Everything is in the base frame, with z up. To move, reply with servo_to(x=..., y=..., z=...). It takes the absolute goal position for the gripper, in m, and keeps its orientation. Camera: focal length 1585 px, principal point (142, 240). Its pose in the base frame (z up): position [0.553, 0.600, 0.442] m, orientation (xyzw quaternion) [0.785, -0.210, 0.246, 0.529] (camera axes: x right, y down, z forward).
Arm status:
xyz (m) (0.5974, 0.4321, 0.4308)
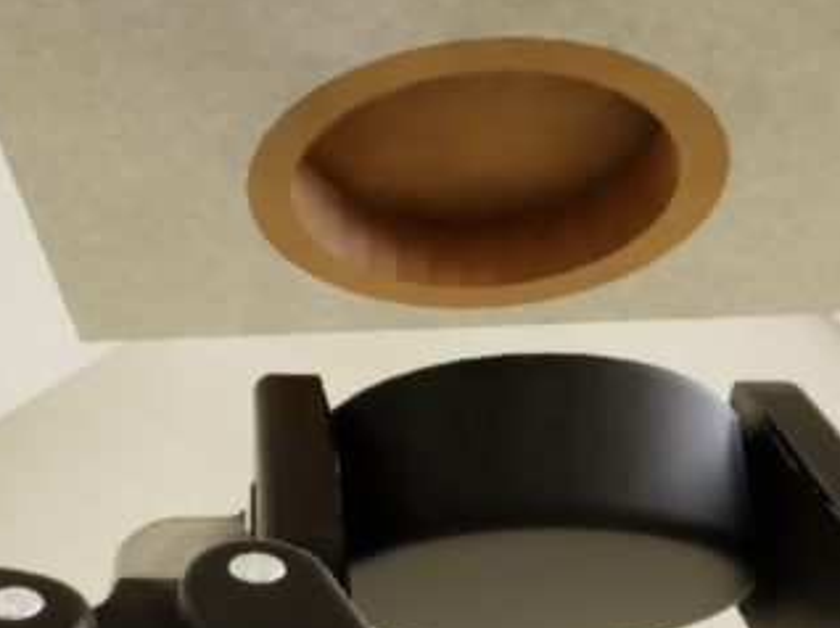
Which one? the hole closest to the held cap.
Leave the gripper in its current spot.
servo_to(x=0.5974, y=0.4321, z=0.4308)
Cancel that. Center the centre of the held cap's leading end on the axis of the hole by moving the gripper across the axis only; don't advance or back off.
servo_to(x=0.5960, y=0.4315, z=0.4298)
